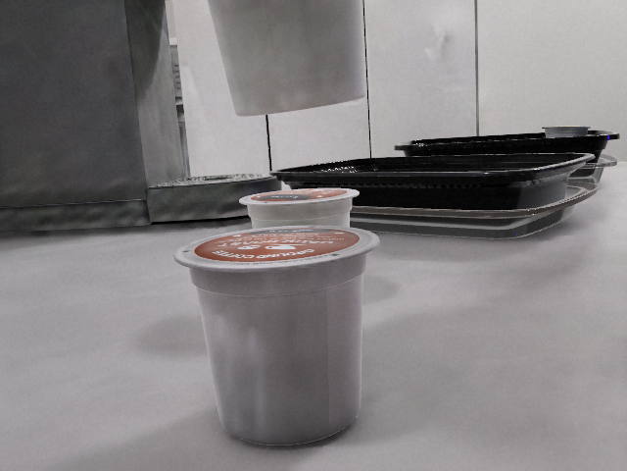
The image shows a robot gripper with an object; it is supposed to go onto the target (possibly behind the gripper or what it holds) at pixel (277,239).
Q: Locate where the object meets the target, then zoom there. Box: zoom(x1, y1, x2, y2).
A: zoom(120, 0, 470, 350)
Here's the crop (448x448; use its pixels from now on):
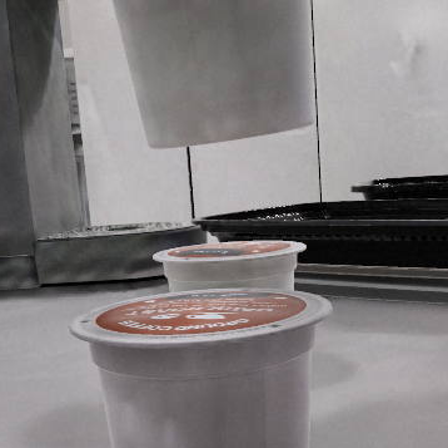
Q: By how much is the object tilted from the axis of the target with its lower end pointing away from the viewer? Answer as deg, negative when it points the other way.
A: 4
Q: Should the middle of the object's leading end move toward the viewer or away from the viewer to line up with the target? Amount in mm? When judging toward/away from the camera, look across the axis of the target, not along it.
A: 25.0 mm toward
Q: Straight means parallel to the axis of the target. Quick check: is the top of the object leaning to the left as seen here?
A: Yes.
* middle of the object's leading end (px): (232, 136)
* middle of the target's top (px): (201, 305)
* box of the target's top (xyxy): [87, 286, 313, 331]
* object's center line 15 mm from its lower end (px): (221, 65)
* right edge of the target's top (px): (313, 297)
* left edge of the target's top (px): (88, 313)
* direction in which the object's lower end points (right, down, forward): [0.14, 0.95, 0.26]
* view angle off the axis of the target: 79°
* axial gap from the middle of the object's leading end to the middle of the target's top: 32.6 mm
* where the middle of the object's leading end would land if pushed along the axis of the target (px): (241, 282)
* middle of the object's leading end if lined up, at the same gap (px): (187, 134)
